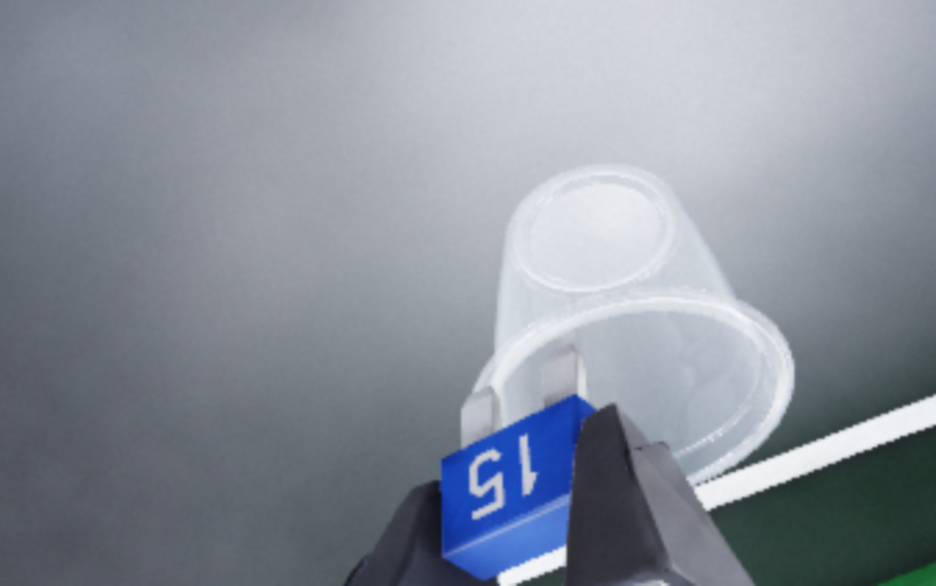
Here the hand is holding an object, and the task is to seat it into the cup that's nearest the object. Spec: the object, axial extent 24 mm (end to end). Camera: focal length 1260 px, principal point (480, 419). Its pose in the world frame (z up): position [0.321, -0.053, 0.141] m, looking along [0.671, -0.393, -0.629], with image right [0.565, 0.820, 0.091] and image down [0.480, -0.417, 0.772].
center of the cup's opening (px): (632, 410)
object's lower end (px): (519, 369)
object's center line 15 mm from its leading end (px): (526, 474)
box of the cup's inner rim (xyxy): [494, 313, 772, 492]
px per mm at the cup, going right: 7.5
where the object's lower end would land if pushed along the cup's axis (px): (513, 329)
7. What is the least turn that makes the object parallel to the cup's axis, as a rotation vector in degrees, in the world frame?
[-4, 0, 0]
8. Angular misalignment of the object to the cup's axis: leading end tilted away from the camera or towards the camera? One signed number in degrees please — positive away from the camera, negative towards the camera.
-2
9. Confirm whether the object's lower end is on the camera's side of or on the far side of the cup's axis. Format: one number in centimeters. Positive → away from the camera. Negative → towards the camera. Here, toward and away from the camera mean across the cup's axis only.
-2.00
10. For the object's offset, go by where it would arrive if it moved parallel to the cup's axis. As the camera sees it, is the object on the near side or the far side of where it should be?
the near side
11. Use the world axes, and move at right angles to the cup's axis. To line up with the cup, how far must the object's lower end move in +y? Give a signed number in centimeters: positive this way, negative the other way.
0.37
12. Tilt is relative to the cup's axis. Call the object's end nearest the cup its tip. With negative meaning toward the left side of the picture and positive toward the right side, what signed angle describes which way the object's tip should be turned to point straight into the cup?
-4°
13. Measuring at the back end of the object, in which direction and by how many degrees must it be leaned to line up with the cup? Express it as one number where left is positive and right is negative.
-4°
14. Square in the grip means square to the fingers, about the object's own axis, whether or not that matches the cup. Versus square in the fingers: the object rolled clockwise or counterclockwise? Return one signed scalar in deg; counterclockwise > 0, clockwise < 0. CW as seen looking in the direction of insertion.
0
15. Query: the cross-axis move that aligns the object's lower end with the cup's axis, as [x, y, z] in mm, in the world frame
[23.6, 3.7, 0.0]
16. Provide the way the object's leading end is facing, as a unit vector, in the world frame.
[-0.01, 0.07, -1.00]
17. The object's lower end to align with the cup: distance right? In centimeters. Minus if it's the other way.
1.31
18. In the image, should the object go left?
No
